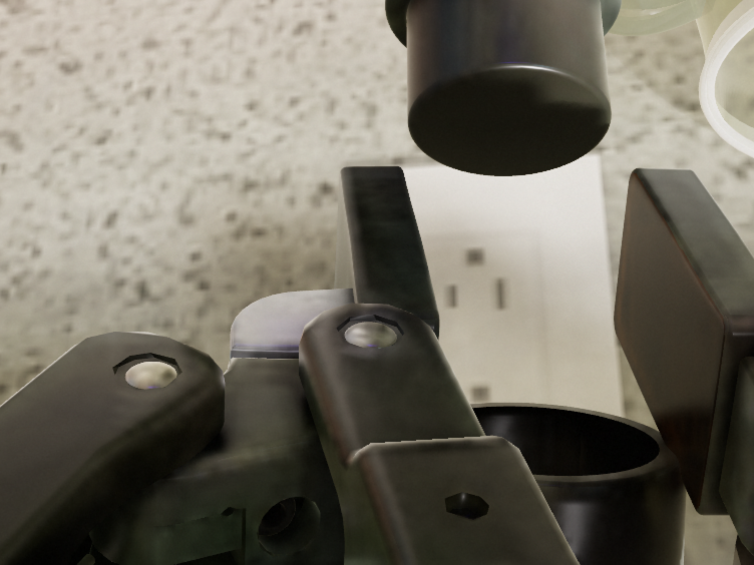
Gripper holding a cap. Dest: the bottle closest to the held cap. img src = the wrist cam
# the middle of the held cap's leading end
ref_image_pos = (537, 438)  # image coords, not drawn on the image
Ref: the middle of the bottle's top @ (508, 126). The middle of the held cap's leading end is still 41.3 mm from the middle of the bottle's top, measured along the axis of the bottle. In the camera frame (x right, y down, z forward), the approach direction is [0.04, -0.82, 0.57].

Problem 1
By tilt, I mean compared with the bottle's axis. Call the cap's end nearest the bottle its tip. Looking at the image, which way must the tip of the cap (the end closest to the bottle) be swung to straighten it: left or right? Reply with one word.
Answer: left
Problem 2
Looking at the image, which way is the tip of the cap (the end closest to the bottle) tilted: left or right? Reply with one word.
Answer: right
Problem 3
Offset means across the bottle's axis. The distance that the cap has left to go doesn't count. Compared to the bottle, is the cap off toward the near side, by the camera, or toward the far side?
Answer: Toward the near side, 3.7 mm.
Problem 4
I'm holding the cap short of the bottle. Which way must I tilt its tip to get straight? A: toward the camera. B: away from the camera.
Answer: B
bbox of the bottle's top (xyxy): [407, 66, 611, 179]
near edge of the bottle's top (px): (505, 66)
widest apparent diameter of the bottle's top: 205 px
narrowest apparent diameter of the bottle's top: 112 px
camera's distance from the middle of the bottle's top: 18.2 cm
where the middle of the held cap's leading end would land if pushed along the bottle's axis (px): (517, 108)
